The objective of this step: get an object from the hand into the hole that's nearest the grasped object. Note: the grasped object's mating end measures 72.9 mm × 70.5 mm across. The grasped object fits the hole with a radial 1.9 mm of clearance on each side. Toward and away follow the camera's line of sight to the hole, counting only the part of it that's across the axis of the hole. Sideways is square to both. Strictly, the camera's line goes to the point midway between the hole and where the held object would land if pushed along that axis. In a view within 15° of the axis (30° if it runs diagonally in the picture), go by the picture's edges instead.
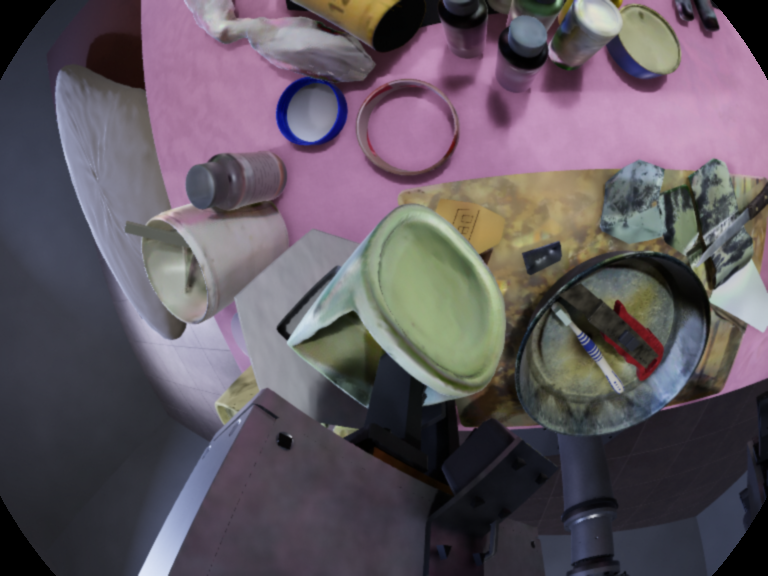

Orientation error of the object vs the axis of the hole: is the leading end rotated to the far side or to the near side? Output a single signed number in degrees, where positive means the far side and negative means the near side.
-16
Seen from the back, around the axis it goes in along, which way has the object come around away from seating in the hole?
Counterclockwise
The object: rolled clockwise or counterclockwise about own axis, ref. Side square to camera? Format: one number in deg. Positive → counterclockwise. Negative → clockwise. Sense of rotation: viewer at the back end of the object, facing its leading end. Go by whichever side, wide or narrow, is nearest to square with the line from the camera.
27
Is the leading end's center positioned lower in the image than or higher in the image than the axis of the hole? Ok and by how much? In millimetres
lower, 11 mm
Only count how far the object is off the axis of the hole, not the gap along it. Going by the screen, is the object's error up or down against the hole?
The error is down on the screen.
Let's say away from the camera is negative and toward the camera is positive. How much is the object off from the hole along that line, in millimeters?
+8 mm
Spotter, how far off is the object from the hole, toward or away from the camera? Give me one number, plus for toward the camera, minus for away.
+8 mm
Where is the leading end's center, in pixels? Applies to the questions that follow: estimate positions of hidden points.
x=352, y=339
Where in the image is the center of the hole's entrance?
x=343, y=327
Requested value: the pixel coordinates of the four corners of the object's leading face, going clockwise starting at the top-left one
x=339, y=271, x=407, y=334, x=368, y=410, x=282, y=342
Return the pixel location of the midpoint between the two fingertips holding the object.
x=415, y=360
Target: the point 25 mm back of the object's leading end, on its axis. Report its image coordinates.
x=373, y=328
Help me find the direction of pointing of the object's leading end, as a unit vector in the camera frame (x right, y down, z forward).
[-0.58, 0.37, 0.72]
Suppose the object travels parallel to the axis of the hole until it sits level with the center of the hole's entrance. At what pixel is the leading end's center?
x=341, y=344
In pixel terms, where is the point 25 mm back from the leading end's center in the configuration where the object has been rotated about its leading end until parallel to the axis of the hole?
x=364, y=333
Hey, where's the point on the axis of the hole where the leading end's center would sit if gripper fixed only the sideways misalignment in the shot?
x=354, y=319
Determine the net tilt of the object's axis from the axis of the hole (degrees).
16°
